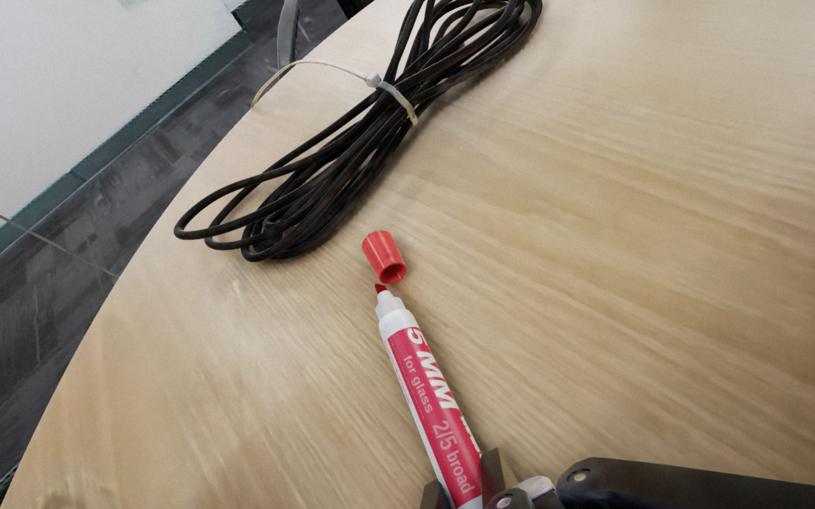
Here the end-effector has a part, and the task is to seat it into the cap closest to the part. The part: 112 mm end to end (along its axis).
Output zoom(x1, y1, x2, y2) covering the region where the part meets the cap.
zoom(320, 240, 440, 360)
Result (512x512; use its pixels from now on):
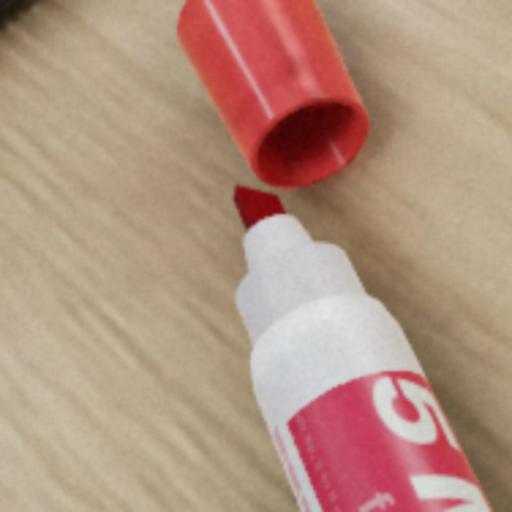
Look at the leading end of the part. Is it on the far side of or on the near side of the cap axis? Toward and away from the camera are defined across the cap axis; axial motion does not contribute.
near side
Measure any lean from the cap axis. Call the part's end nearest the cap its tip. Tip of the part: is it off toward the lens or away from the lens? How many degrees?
Toward the lens, 4.2°
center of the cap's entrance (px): (310, 144)
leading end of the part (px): (244, 189)
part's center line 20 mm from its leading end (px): (308, 335)
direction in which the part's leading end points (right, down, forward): [-0.38, -0.71, 0.59]
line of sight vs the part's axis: 55.7°
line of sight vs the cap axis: 51.1°
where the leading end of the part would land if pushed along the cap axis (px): (225, 149)
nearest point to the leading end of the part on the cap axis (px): (330, 183)
